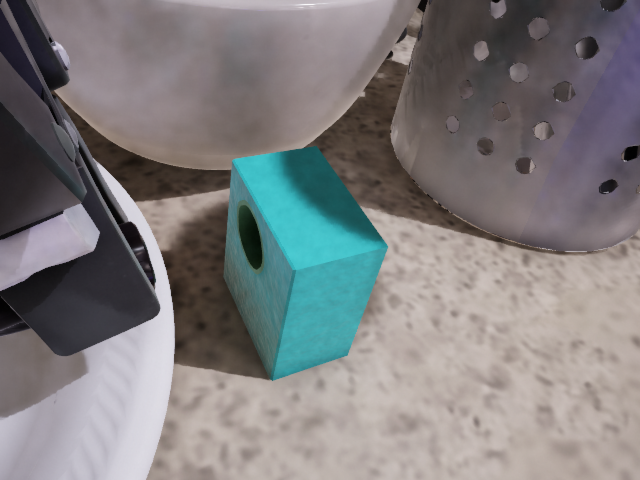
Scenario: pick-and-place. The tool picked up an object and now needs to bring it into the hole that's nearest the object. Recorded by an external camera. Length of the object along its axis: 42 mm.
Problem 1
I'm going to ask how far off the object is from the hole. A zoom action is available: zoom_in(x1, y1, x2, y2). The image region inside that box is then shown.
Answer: zoom_in(80, 150, 320, 390)
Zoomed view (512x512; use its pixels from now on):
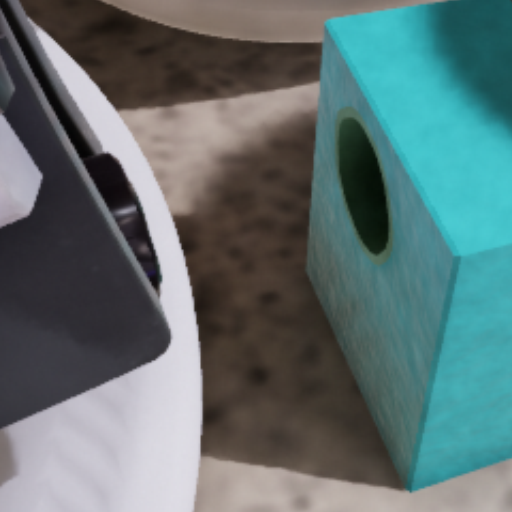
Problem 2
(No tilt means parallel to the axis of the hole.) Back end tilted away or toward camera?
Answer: away
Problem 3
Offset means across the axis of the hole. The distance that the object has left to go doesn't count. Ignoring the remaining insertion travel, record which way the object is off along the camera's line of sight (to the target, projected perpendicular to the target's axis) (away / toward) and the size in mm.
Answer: Toward, 14 mm
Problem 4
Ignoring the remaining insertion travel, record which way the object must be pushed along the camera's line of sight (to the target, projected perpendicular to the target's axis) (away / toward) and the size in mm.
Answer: Away, 14 mm
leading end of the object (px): (144, 226)
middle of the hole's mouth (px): (361, 185)
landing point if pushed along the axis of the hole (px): (396, 171)
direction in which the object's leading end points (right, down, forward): [0.90, -0.26, 0.35]
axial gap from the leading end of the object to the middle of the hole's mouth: 28 mm
